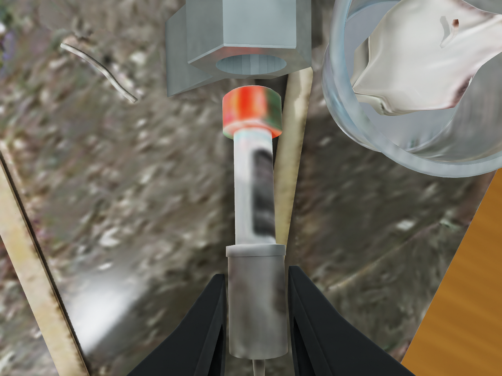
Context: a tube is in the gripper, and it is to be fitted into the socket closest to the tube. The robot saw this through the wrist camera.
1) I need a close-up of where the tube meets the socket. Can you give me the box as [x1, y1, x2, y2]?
[100, 0, 410, 310]
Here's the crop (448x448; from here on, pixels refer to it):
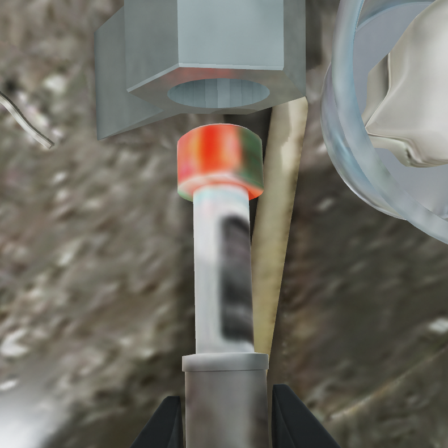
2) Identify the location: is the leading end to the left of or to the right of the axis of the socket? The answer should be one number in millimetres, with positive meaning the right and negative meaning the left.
0.0
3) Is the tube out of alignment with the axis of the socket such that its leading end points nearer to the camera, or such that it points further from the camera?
further
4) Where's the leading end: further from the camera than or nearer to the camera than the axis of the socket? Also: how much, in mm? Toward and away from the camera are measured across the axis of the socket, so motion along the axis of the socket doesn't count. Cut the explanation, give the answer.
further, 6.2 mm
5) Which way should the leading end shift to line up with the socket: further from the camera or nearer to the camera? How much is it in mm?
nearer, 6.2 mm
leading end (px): [219, 140]
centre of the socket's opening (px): [218, 94]
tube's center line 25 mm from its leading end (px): [222, 243]
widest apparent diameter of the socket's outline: 103 px
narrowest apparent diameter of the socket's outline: 30 px
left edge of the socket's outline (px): [167, 95]
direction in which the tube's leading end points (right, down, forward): [-0.03, -0.98, 0.18]
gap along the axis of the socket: 8.8 mm
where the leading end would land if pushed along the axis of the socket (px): [218, 102]
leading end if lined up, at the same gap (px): [219, 134]
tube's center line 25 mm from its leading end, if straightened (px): [221, 246]
